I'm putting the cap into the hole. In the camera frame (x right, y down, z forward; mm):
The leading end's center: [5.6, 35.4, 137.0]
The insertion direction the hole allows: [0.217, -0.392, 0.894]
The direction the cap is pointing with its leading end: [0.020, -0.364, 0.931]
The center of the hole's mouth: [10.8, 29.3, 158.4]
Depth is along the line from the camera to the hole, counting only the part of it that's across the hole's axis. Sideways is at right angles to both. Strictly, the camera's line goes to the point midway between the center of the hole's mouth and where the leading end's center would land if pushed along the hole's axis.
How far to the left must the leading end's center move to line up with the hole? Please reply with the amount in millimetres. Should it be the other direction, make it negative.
-0.9

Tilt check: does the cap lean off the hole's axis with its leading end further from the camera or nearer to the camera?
Further

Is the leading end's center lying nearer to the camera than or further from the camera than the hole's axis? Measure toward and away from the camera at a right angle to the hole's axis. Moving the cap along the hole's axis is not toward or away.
Nearer

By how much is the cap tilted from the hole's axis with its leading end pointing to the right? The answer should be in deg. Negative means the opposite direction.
-10.6
